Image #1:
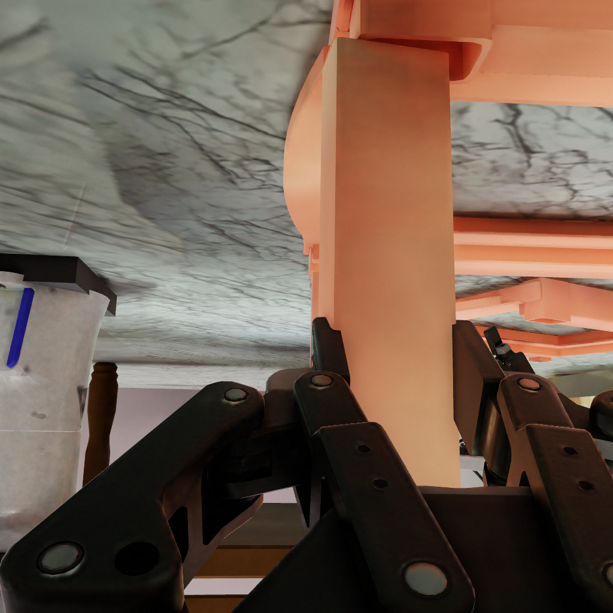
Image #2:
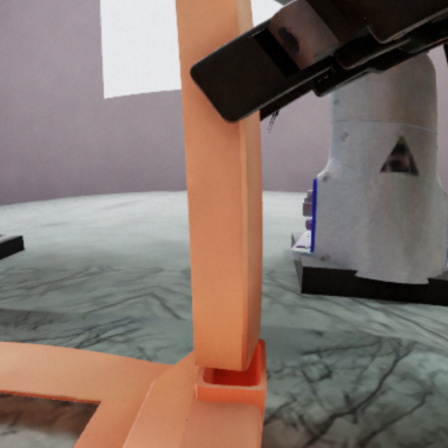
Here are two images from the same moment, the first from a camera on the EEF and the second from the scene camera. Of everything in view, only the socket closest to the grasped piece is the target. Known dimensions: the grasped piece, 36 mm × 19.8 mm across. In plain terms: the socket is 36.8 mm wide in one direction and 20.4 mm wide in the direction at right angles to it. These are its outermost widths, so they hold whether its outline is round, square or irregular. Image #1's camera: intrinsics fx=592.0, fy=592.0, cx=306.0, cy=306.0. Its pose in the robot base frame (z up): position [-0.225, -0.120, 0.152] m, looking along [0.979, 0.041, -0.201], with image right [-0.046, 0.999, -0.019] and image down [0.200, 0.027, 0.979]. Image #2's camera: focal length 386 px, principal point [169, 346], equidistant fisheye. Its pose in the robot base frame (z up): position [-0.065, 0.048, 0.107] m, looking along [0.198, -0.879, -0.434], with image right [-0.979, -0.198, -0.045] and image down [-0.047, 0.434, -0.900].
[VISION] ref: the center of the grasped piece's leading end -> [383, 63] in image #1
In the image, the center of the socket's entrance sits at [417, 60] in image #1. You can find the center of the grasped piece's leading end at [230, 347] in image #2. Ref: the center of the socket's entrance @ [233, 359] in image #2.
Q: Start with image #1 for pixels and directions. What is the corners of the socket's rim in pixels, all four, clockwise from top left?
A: [363, 36], [487, 42], [465, 81], [354, 76]

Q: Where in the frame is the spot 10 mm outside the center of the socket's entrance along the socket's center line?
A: [418, 89]

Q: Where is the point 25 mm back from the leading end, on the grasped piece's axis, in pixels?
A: [384, 137]

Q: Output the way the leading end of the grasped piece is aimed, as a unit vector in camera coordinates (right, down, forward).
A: [0.02, -0.98, 0.19]

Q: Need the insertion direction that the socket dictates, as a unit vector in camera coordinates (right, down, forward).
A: [0.02, -0.98, 0.20]

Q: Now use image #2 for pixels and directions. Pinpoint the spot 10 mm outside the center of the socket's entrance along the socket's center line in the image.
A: [234, 335]

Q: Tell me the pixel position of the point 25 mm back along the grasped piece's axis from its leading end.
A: [230, 286]

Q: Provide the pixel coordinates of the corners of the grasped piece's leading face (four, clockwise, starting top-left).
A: [216, 327], [261, 331], [246, 371], [192, 365]

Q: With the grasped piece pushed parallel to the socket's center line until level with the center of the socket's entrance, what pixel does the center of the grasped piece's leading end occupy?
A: [230, 347]

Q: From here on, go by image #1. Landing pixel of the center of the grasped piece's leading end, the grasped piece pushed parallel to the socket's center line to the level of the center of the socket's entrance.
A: [383, 63]

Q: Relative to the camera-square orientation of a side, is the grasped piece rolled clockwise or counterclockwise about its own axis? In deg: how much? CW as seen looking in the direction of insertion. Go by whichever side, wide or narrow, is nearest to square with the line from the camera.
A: 19° clockwise

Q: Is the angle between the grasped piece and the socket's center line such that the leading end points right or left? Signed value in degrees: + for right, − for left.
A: 0

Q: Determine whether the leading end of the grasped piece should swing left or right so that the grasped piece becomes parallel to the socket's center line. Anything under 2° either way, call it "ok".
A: ok

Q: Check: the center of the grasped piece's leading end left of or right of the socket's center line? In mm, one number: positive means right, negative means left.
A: -10.5

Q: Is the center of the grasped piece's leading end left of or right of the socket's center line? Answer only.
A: left

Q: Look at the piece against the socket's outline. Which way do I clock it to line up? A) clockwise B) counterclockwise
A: B

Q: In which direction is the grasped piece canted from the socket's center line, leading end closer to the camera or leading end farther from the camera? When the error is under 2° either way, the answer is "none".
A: none

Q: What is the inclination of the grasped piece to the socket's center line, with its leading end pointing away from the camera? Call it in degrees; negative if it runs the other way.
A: -1

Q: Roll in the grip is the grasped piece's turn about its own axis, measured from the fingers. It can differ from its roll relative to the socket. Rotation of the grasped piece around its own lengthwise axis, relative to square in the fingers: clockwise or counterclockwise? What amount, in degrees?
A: 9° clockwise

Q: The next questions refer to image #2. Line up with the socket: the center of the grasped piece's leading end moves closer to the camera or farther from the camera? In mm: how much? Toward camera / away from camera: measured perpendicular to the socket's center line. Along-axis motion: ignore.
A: 10.4 mm closer

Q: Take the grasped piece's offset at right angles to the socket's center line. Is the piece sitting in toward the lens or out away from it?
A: out

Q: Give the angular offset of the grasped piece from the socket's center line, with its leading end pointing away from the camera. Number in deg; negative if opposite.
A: 0
